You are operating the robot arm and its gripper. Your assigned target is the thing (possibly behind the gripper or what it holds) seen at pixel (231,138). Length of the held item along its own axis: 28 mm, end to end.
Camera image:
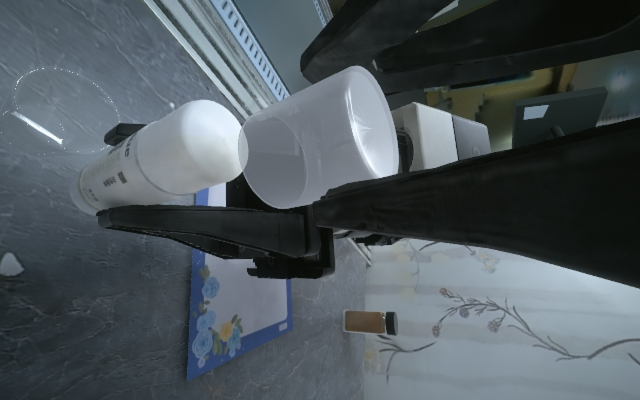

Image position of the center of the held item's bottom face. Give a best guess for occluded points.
x=278, y=160
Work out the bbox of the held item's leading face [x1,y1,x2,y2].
[237, 112, 307, 208]
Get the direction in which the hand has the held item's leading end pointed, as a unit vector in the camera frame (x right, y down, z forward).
[-0.82, 0.15, 0.56]
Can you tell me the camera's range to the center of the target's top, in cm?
8.0 cm
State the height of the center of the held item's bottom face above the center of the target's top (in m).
0.0138
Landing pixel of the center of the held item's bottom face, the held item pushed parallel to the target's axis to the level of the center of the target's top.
x=236, y=169
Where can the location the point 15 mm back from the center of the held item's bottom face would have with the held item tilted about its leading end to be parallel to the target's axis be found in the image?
x=331, y=148
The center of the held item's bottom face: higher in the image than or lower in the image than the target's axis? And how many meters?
0.0085 m lower
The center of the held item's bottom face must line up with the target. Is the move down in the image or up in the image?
up
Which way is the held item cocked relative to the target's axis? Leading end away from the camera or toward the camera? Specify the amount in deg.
9° away
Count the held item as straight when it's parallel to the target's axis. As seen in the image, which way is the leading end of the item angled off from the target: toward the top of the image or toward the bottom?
bottom
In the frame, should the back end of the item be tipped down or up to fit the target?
down
